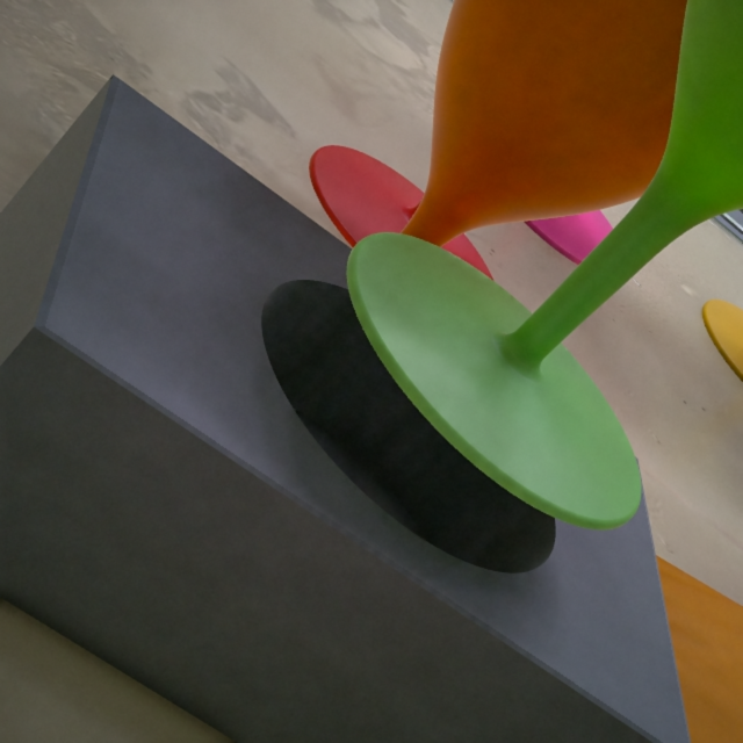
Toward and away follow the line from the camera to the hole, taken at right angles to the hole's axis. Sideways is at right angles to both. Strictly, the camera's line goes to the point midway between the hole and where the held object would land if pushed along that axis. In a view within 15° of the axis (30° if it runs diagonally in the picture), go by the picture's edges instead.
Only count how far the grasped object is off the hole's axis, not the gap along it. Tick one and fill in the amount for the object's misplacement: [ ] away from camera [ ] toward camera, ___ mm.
Toward camera, 5.9 mm
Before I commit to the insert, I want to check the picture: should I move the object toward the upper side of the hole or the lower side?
Move it toward the upper side in the picture.
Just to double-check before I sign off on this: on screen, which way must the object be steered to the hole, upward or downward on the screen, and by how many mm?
Upward, 5.6 mm
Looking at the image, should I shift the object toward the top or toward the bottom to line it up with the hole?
Shift it toward the top of the image.
